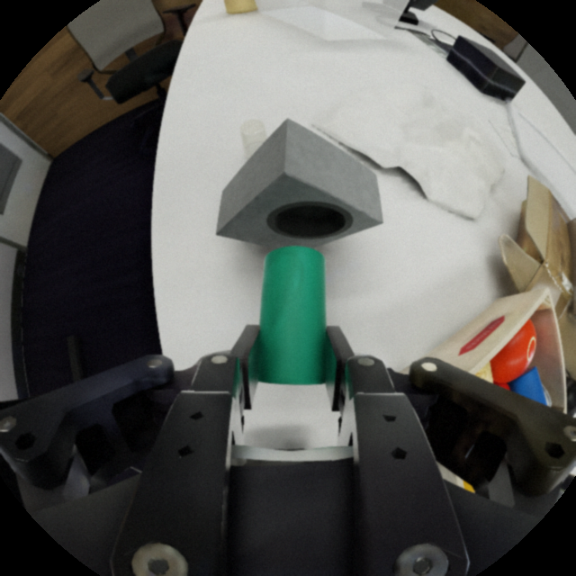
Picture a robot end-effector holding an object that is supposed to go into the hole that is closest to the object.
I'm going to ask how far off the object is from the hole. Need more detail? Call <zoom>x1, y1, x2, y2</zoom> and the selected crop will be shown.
<zoom>170, 170, 410, 410</zoom>
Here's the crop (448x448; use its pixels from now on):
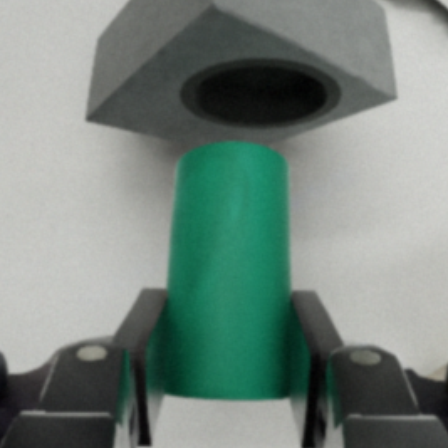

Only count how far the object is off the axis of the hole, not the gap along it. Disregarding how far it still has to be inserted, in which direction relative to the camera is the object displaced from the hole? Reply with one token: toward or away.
away

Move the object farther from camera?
No

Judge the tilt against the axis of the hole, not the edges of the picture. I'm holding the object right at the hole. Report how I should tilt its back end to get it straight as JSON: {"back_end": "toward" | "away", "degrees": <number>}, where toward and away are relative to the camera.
{"back_end": "away", "degrees": 10}

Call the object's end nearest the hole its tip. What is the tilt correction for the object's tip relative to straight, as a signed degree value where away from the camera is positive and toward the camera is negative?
-10°

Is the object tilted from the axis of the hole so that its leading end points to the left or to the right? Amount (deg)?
0 deg
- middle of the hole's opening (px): (260, 99)
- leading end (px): (232, 168)
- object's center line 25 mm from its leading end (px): (230, 256)
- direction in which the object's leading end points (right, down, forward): [0.03, -0.94, 0.35]
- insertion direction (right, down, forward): [0.03, -0.98, 0.17]
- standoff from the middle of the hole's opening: 18.5 mm
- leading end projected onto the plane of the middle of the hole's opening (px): (234, 106)
